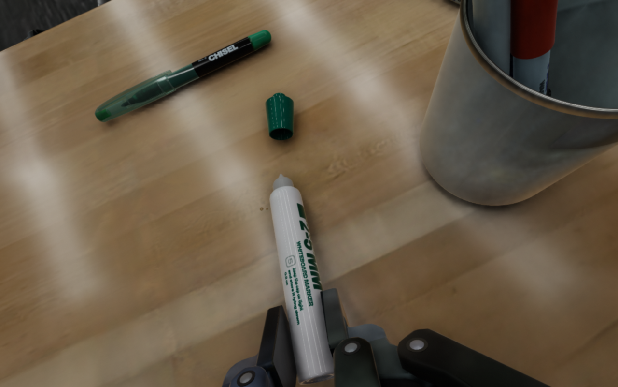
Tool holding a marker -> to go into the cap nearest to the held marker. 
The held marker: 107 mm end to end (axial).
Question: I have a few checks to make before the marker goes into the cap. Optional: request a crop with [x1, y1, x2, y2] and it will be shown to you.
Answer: [200, 90, 350, 240]
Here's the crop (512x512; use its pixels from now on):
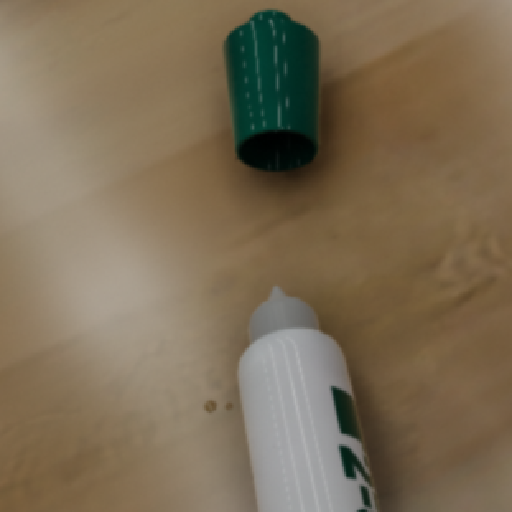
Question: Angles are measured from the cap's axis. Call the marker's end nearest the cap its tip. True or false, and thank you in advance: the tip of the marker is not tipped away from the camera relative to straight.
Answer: False
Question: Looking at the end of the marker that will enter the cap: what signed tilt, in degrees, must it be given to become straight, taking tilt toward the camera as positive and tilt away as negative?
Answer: 17°
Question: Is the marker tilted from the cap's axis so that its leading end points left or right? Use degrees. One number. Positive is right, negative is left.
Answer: -6
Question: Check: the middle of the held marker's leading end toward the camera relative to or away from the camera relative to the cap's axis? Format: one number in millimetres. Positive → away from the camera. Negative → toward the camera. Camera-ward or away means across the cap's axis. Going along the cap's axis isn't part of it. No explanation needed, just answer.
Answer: +0.5
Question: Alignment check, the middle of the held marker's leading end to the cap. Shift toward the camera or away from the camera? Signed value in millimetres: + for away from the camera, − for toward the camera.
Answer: -0.5
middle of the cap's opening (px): [277, 151]
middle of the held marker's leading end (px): [275, 288]
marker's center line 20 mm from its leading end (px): [294, 381]
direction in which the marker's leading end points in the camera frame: [-0.20, -0.79, 0.59]
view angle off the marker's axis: 50°
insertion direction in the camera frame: [-0.08, -0.94, 0.33]
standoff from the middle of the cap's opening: 26.3 mm
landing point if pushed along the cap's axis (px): [268, 153]
